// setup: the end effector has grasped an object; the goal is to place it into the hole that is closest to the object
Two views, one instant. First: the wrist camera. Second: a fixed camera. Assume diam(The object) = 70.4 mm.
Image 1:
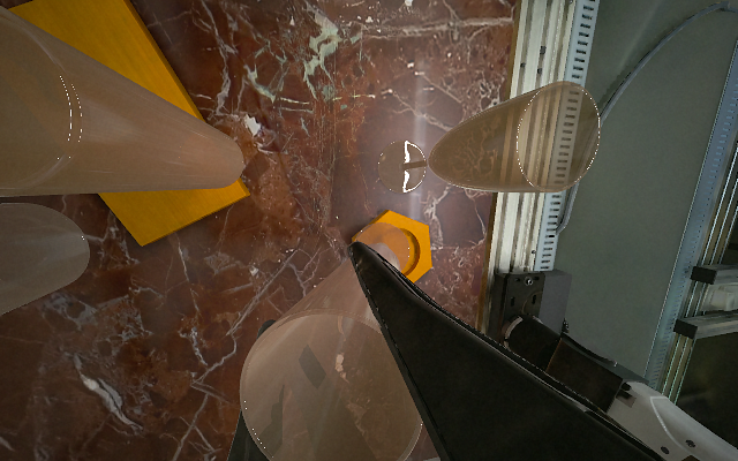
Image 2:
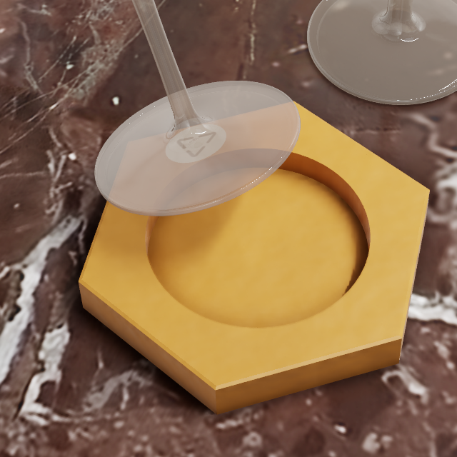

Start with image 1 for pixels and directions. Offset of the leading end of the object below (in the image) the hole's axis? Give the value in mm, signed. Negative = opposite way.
-12.5

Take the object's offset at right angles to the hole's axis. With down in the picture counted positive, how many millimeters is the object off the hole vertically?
-12.5 mm

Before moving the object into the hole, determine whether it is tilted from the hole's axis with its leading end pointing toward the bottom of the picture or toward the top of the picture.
Down

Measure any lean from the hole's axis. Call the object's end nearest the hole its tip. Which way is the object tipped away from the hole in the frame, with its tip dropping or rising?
dropping

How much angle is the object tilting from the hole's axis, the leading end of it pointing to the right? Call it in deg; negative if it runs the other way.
19

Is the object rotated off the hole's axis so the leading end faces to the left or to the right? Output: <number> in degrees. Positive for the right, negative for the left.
19
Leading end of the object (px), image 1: (381, 250)
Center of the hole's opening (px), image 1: (395, 254)
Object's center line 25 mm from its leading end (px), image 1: (380, 253)
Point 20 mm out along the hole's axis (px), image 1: (400, 258)
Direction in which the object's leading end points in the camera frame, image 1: [0.10, -0.06, 0.99]
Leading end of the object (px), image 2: (197, 147)
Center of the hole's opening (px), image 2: (257, 233)
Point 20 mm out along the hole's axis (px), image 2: (256, 195)
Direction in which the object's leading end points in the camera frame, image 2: [0.28, 0.76, 0.59]
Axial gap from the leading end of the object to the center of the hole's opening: 19.7 mm
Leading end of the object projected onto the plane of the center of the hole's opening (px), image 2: (199, 185)
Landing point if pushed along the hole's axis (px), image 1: (376, 246)

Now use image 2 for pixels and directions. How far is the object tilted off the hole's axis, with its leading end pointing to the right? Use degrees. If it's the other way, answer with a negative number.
14

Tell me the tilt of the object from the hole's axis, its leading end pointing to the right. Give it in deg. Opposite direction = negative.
14

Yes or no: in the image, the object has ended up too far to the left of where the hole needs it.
Yes
